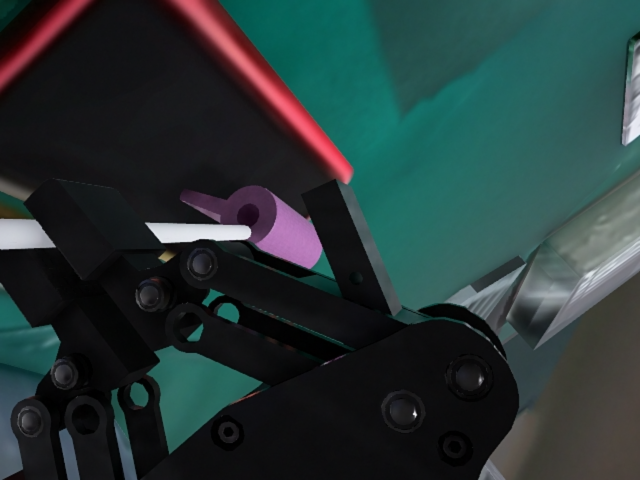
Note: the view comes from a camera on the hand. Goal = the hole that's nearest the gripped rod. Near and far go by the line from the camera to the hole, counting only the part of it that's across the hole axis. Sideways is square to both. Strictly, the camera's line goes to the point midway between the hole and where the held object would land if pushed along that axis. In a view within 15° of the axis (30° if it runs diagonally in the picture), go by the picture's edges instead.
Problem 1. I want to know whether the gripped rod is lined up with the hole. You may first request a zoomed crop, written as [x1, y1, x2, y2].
[190, 180, 300, 290]
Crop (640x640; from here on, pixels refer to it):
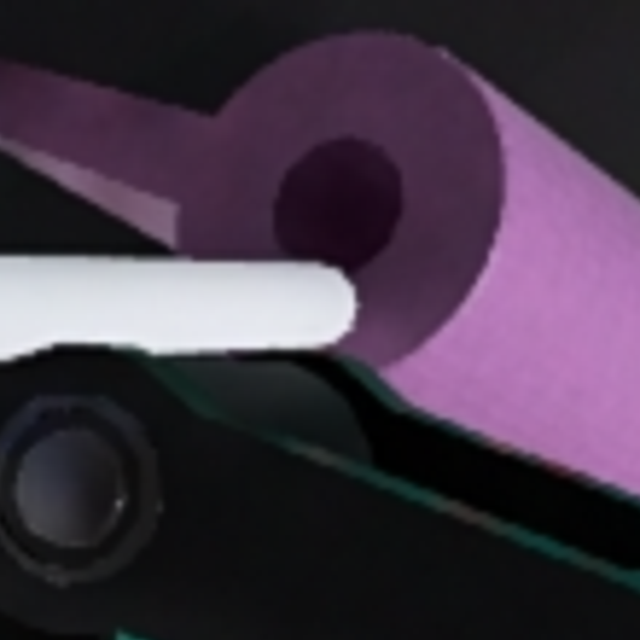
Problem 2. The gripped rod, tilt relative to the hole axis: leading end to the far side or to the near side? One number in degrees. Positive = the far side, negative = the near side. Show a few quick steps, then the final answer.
Leading end at (320,305)
30 mm back along its center line: (127,306)
If it were straight, that would be at (36,137)
The difference has a component of 145.1 px to the near side
At about 16.2 px/mm, that's 145.1 / 16.2 = 9.0 mm
Its tail end leans asin(9.0 / 30) = 17° that way, so its leading end points to the far side
Final answer: +17
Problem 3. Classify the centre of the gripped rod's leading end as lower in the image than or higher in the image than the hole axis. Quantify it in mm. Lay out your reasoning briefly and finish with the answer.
Leading end at (320,305), hole at (337,207)
Gap along the axis ≈ 1.6 mm
Pushed straight in, it lands at (334,313)
Its miss has a component of 92.1 px toward the bottom of the picture
Scale that way ≈ 17.18 px/mm
Offset = 92.1 / 17.18 = 5.4 mm
Final answer: 5.4 mm lower
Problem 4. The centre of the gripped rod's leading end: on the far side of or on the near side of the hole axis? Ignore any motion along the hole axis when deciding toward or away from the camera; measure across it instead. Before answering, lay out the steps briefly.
Leading end at (320,305), hole at (337,207)
Gap along the axis ≈ 1.6 mm
Pushed straight in, it lands at (334,313)
Its miss has a component of 53.8 px to the near side
Scale that way ≈ 14.39 px/mm
Offset = 53.8 / 14.39 = 3.7 mm
Final answer: near side
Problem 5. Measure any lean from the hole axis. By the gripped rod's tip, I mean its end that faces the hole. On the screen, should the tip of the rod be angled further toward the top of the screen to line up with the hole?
No
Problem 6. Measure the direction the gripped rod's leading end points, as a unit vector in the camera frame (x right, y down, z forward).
[0.20, -0.01, 0.98]
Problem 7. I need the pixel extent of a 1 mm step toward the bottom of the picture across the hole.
17.1
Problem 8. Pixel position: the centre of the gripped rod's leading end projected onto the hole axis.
(324,198)
